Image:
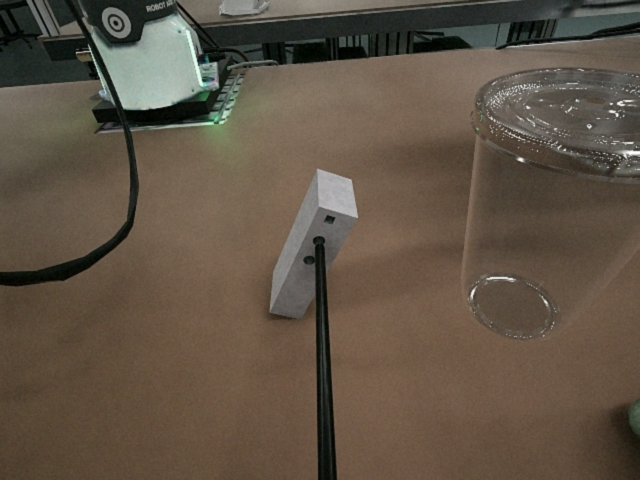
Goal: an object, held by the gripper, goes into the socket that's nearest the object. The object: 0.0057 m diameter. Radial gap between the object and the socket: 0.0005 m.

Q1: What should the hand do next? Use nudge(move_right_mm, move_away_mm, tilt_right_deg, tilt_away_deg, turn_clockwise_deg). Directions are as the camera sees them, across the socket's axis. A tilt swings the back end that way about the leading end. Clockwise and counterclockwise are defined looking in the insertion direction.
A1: nudge(-0.3, -3.5, 0, 8, 0)
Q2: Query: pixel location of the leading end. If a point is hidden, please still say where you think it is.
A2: (319, 247)
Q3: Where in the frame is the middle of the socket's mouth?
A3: (319, 240)
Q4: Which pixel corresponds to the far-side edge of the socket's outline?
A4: (319, 245)
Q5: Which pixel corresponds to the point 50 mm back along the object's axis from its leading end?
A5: (321, 306)
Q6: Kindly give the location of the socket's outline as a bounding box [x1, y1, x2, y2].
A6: [313, 236, 324, 245]
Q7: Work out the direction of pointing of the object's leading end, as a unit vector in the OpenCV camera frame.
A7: [-0.02, -0.53, 0.85]
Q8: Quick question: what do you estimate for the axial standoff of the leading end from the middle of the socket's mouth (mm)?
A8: 2.0 mm
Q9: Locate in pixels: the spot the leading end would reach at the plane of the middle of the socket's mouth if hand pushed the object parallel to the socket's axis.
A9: (319, 245)
